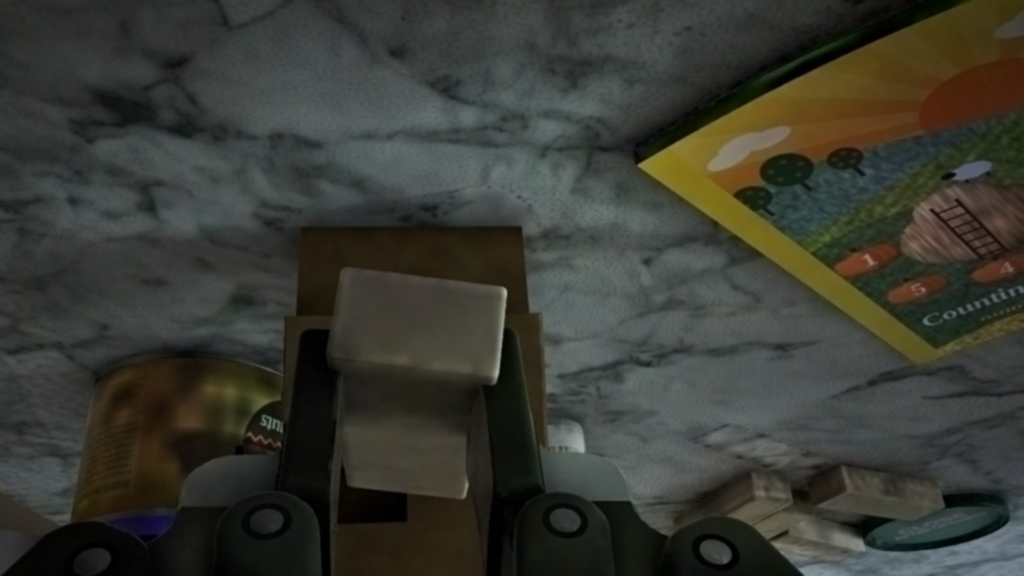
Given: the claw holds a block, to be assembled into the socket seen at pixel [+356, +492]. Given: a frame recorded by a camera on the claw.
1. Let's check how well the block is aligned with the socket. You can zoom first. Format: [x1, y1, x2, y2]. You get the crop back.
[200, 196, 580, 576]
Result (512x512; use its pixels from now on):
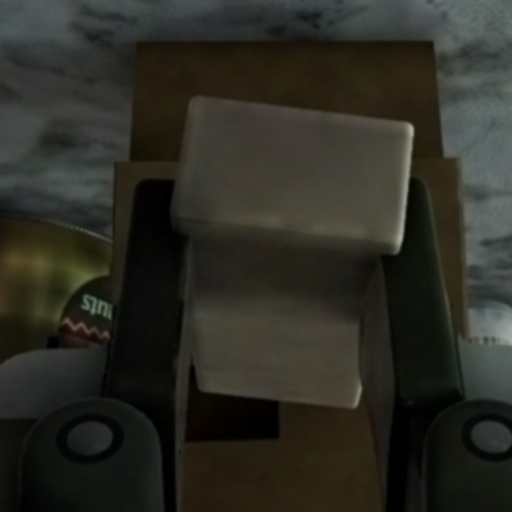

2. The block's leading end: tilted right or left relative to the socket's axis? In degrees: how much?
0 deg

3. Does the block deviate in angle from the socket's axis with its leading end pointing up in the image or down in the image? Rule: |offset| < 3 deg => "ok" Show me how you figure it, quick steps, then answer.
Leading end at (283, 356)
50 mm back along its center line: (290, 247)
If it were straight, that would be at (286, 324)
The difference has a component of 78.0 px up in the image
At about 8.05 px/mm, that's 78.0 / 8.05 = 9.7 mm
Its back end leans asin(9.7 / 50) = 11° that way, so its leading end points down in the image
Answer: down

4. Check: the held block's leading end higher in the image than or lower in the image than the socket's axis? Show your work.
Leading end at (283, 356), socket at (210, 399)
Gap along the axis ≈ 47.7 mm
Pushed straight in, it lands at (281, 375)
Its miss has a component of 23.7 px up in the image
Scale that way ≈ 5.3 px/mm
Offset = 23.7 / 5.3 = 4.5 mm
Answer: higher

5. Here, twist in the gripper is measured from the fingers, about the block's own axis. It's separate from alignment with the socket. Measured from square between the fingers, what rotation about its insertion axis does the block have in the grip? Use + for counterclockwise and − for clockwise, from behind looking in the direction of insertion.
-7°

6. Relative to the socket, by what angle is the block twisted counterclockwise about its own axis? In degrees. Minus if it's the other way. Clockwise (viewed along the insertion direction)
-8

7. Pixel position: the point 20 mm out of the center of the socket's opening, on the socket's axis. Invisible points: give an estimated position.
(205, 393)

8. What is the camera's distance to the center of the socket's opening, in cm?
26.5 cm
